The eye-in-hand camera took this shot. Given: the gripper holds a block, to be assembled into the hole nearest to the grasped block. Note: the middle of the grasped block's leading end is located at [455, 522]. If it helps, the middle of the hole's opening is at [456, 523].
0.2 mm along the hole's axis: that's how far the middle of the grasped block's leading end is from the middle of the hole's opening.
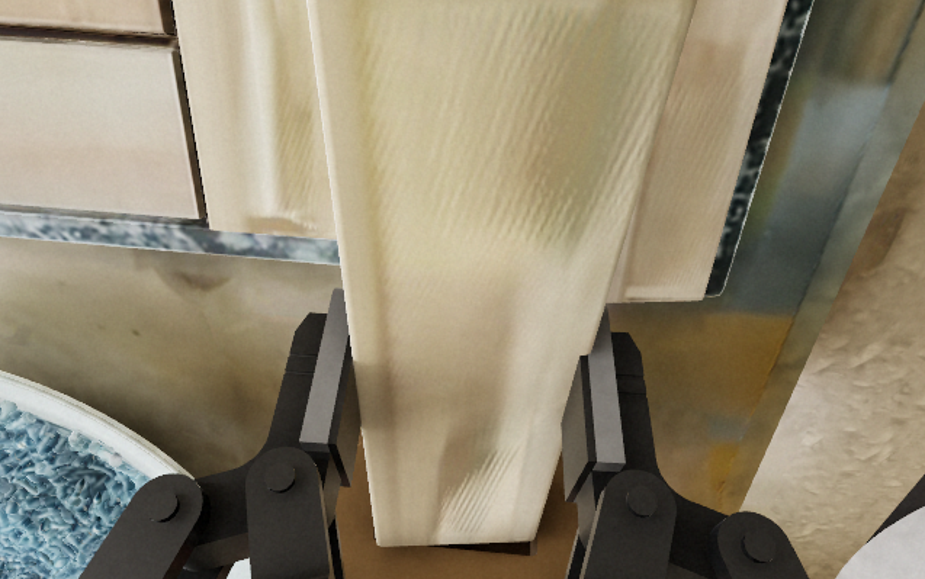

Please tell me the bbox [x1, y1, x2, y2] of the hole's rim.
[371, 493, 537, 556]
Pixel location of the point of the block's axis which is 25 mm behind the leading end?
[458, 479]
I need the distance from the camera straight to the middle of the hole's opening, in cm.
18.7 cm
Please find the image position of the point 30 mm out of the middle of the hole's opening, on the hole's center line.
[461, 470]
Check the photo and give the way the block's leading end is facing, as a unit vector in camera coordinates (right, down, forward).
[-0.03, 0.69, 0.73]
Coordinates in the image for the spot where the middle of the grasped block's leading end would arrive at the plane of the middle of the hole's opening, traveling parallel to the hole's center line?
[455, 522]
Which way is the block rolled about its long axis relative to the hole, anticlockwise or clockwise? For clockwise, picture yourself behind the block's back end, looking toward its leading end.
anticlockwise
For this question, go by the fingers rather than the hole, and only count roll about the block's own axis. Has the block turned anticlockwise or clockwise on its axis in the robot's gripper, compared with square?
anticlockwise
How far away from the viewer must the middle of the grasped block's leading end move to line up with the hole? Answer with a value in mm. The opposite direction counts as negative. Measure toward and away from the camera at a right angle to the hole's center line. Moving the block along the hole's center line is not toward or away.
-0.3
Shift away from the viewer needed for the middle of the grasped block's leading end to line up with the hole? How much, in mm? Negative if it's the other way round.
-0.3
